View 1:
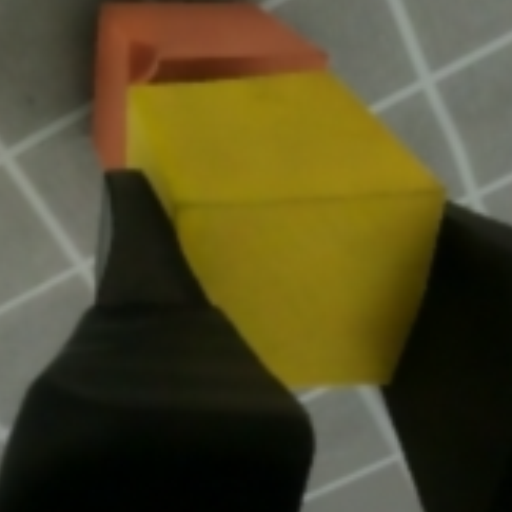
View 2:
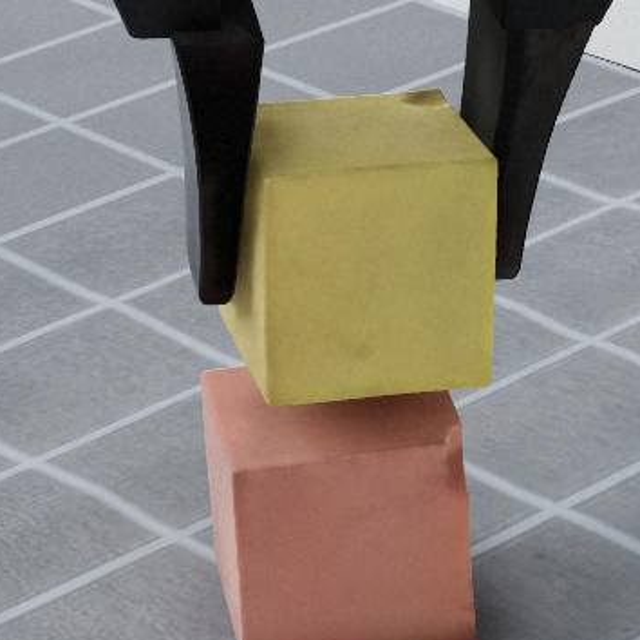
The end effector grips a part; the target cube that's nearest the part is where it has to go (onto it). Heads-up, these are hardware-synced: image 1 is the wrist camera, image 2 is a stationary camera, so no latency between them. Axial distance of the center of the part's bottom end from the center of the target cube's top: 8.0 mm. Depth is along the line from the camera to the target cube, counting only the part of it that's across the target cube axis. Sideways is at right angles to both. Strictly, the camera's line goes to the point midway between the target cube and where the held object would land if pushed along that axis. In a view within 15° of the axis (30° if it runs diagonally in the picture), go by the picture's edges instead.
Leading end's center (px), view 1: x=220, y=165
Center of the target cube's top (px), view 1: x=224, y=143
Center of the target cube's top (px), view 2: x=332, y=402
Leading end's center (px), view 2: x=353, y=351
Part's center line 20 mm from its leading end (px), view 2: x=356, y=225
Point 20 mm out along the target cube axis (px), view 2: x=324, y=280
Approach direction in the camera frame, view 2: [0.05, 0.90, 0.44]
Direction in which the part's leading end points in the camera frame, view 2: [-0.03, 0.91, 0.40]
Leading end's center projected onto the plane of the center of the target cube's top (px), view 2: x=356, y=399
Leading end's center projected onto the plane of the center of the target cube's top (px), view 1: x=205, y=143
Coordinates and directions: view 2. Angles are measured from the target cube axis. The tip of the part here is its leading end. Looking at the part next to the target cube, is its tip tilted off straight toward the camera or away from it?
Its tip is tilted off toward the camera.
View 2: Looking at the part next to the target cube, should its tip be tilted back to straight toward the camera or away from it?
Its tip should be tilted back away from the camera.
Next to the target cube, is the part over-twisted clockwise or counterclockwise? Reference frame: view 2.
counterclockwise
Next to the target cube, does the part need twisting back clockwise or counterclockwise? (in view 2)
clockwise
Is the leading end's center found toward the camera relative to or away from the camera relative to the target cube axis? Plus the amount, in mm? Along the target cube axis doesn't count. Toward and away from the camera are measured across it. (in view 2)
0 mm
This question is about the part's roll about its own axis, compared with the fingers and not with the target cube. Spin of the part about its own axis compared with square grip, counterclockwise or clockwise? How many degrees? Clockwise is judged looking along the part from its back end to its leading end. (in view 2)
6° counterclockwise
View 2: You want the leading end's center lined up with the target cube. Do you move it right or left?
Left
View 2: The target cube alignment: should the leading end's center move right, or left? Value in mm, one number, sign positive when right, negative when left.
-4
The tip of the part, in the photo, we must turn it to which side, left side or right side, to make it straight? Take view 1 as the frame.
left
